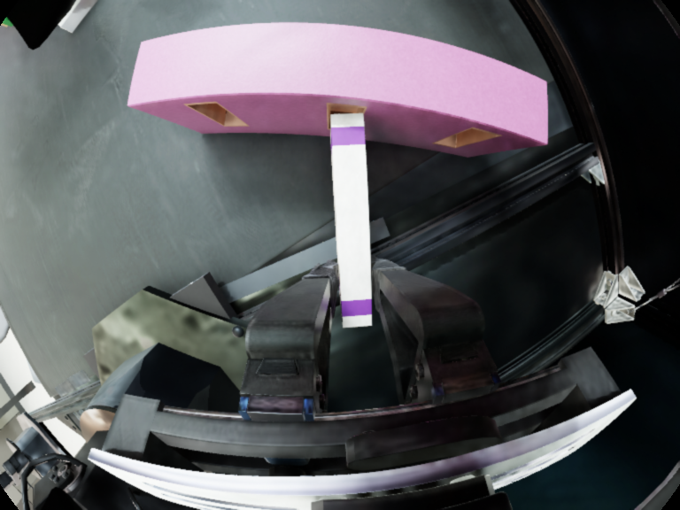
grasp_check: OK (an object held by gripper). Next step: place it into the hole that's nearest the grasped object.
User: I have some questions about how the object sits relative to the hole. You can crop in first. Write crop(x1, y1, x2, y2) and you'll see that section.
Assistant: crop(180, 0, 500, 320)
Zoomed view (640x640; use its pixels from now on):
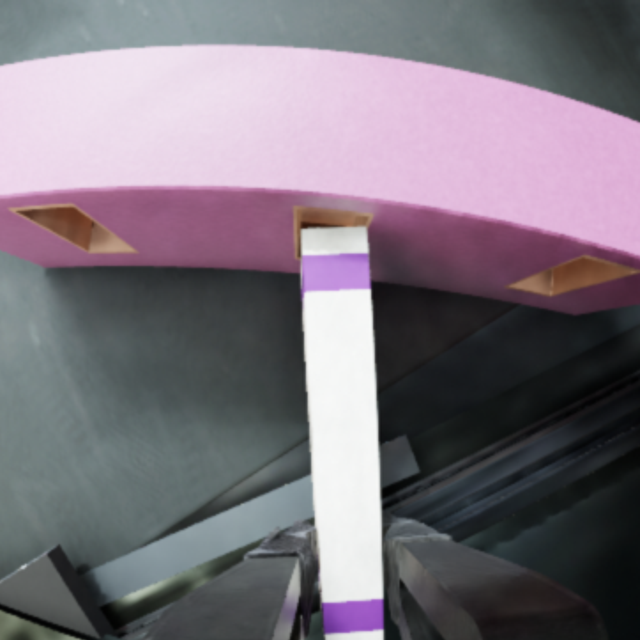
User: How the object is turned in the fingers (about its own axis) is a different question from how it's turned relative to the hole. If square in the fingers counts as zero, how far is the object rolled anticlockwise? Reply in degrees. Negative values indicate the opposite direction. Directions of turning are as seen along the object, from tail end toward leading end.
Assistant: 0
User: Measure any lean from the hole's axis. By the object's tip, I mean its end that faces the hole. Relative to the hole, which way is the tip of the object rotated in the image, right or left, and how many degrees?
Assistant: Left, 8 degrees
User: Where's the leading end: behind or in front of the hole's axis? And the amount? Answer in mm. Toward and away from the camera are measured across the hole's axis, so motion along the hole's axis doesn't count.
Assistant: Behind, 2.8 mm
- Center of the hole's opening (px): (327, 240)
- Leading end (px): (328, 251)
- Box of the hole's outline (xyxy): [296, 209, 369, 262]
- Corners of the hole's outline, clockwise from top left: (296, 209), (369, 216), (348, 262), (297, 257)
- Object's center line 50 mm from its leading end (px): (339, 446)
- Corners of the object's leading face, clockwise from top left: (300, 228), (367, 226), (348, 268), (300, 270)
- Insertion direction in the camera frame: [0.09, -0.97, -0.23]
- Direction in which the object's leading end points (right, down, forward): [-0.06, -0.97, -0.23]
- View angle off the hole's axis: 76 degrees
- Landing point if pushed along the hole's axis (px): (329, 243)
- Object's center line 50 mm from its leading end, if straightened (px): (310, 446)
